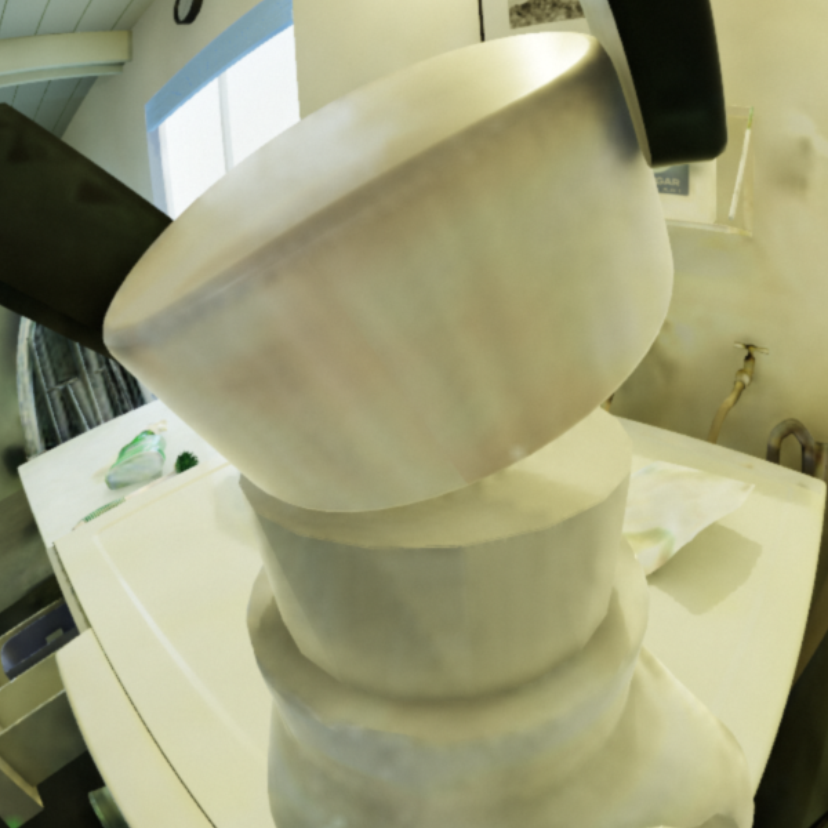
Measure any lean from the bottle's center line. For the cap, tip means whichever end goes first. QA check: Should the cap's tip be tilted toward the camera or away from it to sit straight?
The tip should be tilted 25° toward the camera.
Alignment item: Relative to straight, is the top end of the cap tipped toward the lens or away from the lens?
The top end is tipped 25° toward the lens.
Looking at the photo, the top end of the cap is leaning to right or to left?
left
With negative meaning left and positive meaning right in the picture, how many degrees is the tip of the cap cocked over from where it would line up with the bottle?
22°
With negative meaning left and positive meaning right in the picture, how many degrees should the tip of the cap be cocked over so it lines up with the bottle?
-22°
